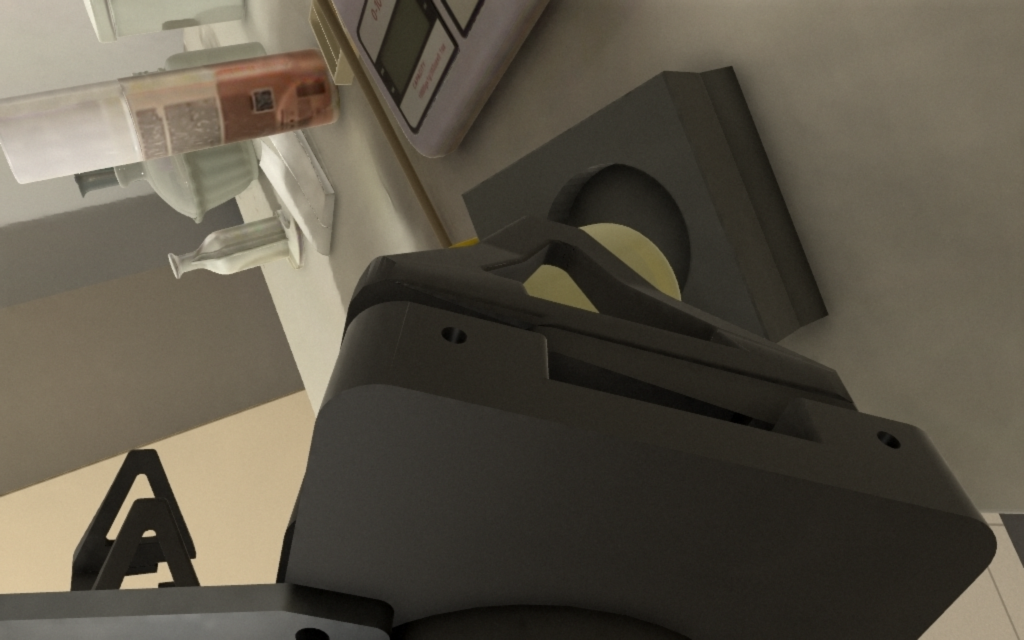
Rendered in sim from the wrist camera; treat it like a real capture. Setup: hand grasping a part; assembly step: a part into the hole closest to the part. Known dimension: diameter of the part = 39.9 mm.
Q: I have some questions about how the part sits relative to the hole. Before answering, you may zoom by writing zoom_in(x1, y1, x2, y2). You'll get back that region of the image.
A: zoom_in(510, 110, 900, 500)
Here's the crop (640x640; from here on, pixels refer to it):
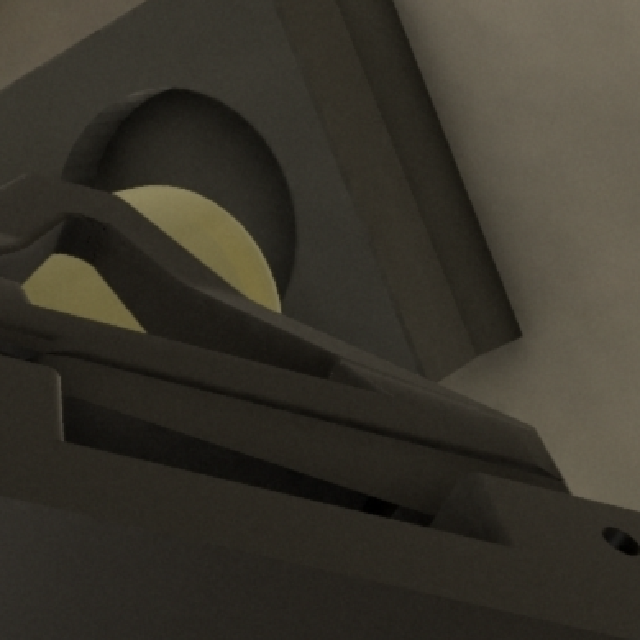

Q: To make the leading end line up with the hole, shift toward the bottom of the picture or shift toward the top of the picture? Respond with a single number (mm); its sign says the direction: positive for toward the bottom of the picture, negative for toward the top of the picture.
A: -13

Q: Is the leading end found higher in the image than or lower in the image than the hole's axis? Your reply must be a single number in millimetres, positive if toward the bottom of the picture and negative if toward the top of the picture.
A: 13

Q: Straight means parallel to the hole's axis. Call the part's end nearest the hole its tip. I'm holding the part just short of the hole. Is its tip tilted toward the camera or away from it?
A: Toward the camera.

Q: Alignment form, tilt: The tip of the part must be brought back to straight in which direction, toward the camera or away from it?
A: The tip must be brought back 3.5° away from the camera.

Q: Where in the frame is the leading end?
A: (174, 311)

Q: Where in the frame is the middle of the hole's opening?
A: (167, 229)

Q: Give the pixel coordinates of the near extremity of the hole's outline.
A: (288, 186)

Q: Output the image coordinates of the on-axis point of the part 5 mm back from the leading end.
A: (155, 318)

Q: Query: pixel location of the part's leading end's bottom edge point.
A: (213, 431)

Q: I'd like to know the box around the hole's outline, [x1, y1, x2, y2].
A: [55, 87, 296, 364]

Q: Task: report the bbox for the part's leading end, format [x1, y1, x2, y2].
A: [76, 185, 286, 433]

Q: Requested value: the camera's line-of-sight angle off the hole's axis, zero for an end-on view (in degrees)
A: 32.9°

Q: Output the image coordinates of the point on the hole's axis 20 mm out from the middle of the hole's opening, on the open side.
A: (95, 249)

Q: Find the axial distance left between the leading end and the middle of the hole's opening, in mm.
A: 6 mm

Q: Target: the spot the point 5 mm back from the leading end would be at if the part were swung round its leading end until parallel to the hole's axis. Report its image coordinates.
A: (157, 318)

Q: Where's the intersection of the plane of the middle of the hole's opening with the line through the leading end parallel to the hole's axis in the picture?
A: (194, 304)

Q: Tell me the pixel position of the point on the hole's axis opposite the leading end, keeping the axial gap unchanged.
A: (147, 235)

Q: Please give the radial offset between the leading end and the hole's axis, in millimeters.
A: 13 mm
